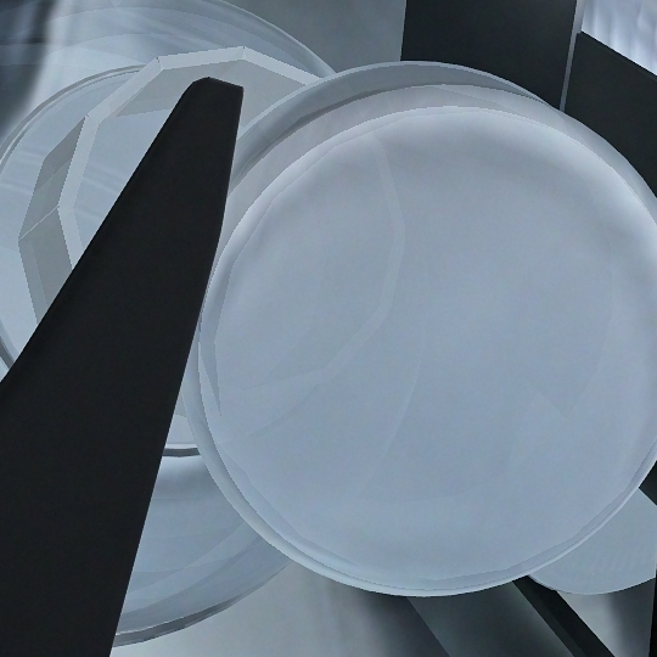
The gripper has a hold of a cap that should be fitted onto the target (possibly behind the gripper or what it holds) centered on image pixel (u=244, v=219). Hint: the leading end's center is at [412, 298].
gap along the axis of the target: 1.85 cm
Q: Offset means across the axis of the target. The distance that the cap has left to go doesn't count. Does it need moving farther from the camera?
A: No.
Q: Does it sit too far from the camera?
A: Yes.
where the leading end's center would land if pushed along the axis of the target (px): [327, 324]
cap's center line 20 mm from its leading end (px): [464, 354]
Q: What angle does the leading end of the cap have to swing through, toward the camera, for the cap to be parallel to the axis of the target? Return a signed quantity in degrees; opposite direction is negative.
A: 24
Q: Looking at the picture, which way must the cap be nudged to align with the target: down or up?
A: Up
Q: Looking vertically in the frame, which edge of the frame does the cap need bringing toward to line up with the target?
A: The top edge
